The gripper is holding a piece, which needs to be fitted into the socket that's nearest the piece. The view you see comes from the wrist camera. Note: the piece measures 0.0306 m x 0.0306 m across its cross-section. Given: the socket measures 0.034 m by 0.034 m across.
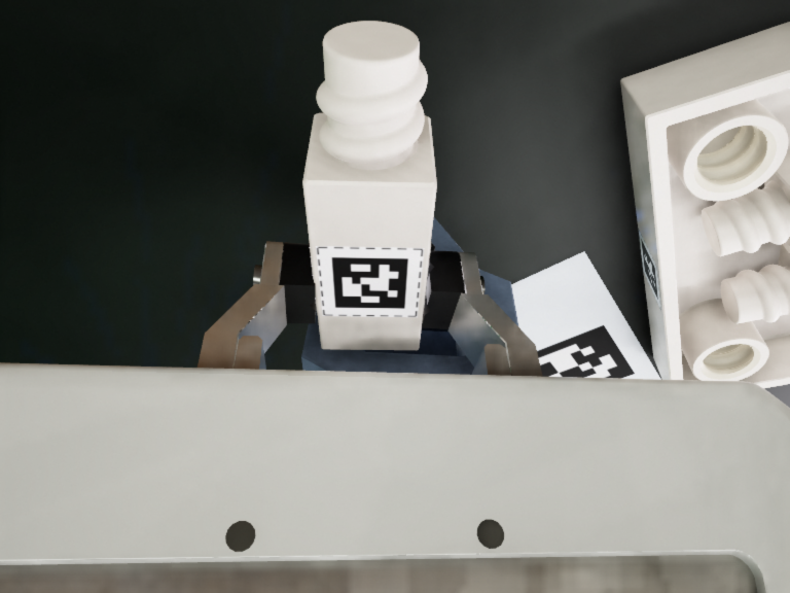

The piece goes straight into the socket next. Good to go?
Not yet. Swing the piece's rear end 5 degrees away from the viewer, pivoting on its leading end. Roll it 3 degrees clockwise, as seen from its rear end. Move the piece 14.2 mm to the right and 3.1 mm away from the viewer. Then push it straight in.
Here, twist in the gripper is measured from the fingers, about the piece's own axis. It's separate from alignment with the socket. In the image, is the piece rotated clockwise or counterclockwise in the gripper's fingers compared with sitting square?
clockwise
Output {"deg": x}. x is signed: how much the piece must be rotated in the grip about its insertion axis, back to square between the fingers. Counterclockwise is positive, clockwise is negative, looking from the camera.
{"deg": 2}
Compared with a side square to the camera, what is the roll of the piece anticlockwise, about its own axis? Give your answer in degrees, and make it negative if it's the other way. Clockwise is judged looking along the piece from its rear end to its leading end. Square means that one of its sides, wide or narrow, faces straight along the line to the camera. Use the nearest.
-1
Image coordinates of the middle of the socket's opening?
[414, 315]
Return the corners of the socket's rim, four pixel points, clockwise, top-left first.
[367, 279], [462, 283], [468, 356], [359, 351]
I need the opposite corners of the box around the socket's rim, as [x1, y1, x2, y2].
[359, 279, 468, 356]
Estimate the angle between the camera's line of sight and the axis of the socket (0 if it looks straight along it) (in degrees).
45
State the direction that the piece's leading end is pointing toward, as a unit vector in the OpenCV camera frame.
[-0.03, 0.67, 0.74]
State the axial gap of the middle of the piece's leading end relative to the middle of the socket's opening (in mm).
3.0
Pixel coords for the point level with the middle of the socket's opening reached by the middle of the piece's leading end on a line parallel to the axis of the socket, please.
[371, 320]
